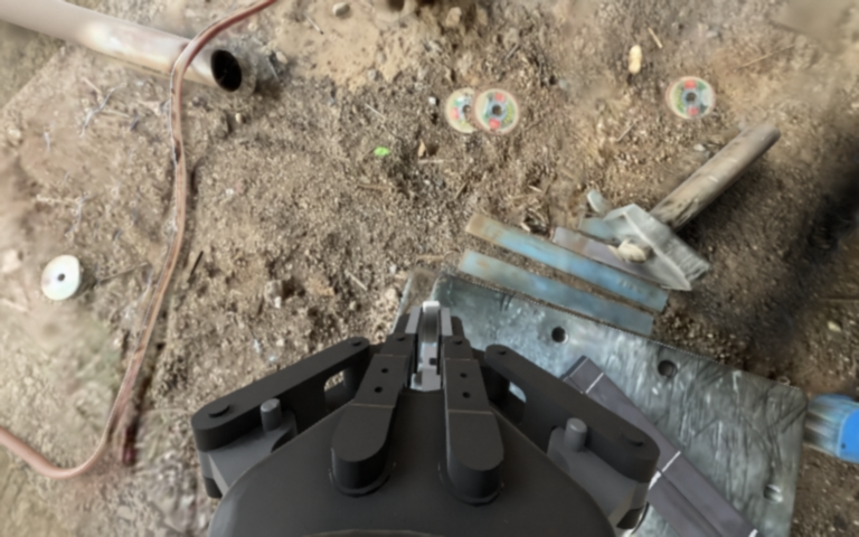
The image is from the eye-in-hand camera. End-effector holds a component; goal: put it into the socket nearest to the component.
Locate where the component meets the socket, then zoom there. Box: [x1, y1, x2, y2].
[350, 260, 510, 420]
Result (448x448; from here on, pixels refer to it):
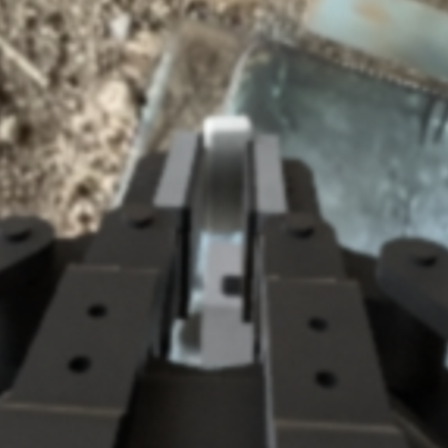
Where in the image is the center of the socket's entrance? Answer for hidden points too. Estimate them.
(244, 286)
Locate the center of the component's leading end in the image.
(224, 228)
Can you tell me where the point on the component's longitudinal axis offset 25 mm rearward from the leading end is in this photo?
(228, 133)
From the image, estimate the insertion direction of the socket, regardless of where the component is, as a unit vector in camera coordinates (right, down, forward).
[-0.04, 0.92, 0.39]
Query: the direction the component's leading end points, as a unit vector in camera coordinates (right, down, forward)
[-0.03, 0.92, 0.39]
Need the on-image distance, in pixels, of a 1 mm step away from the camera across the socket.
2.9
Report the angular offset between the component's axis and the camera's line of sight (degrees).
51 degrees
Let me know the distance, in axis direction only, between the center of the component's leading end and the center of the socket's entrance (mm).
26 mm
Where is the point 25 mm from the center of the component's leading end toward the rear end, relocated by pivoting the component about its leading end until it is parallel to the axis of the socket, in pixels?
(229, 133)
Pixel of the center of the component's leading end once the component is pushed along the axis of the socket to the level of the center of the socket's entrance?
(219, 314)
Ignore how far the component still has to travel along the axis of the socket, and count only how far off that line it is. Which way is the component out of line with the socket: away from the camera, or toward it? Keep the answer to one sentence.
It is out of line toward the camera.
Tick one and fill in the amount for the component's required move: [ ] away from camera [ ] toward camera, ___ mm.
Away from camera, 10 mm
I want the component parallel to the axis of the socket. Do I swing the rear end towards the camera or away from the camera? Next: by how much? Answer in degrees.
0 degrees
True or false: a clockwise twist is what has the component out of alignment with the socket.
False
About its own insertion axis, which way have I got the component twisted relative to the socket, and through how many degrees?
Counterclockwise, through 12 degrees.
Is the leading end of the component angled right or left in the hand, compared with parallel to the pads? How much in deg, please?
0 degrees
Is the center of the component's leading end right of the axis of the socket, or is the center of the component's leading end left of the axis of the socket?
left
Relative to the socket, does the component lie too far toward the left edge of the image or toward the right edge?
It lies too far toward the left edge.
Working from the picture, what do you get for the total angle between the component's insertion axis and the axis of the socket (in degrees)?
0 degrees
